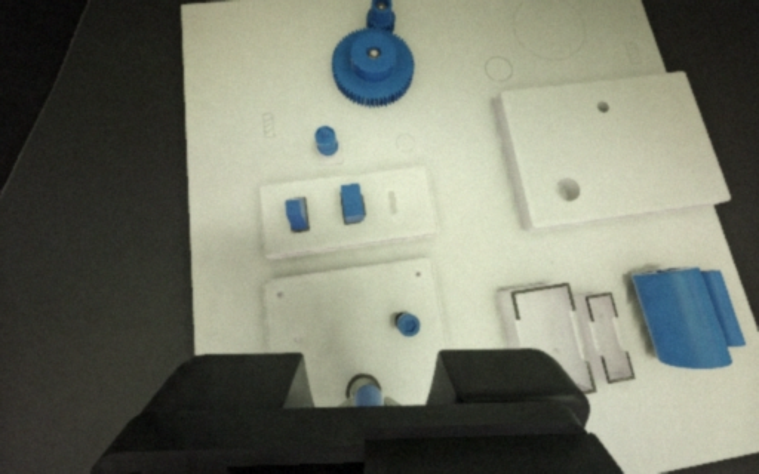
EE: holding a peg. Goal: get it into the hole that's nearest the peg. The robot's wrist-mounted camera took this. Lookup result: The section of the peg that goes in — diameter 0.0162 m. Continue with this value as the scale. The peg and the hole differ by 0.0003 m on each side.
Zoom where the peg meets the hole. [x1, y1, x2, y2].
[260, 320, 410, 470]
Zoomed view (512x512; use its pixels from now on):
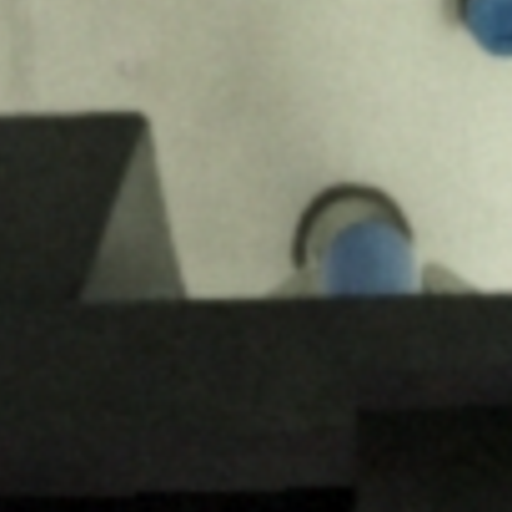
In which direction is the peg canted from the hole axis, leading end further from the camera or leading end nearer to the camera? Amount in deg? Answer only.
0.0°
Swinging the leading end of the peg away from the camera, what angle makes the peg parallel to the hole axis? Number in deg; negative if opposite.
0.0
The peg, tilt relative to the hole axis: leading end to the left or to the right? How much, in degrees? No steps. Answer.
right, 0.7°
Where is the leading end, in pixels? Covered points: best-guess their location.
[369, 270]
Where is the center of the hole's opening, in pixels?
[353, 249]
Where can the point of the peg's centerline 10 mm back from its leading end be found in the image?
[369, 292]
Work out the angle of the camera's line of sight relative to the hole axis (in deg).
17.6°
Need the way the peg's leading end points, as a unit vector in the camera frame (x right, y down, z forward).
[-0.04, 0.18, 0.98]
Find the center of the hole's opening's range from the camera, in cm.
20.4 cm
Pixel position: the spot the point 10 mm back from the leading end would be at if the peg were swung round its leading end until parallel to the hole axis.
[369, 292]
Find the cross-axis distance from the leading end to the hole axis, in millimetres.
3 mm
